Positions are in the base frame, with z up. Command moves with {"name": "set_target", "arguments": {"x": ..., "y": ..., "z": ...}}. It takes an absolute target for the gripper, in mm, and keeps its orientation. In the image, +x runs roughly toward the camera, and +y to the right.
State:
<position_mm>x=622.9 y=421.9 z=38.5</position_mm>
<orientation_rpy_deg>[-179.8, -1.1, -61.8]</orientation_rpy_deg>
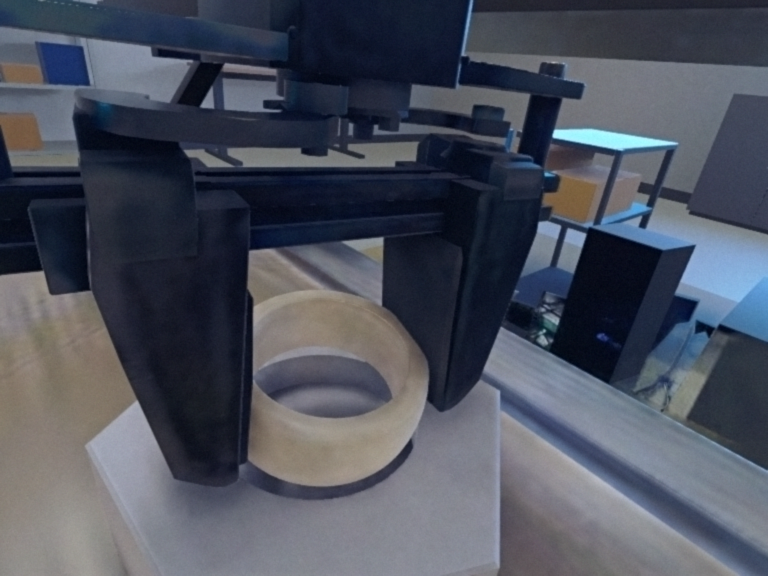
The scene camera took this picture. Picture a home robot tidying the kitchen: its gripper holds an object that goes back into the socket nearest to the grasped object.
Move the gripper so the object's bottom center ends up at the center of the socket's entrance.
{"name": "set_target", "arguments": {"x": 622.9, "y": 421.8, "z": 34.6}}

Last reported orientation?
[-179.8, -1.1, -61.8]
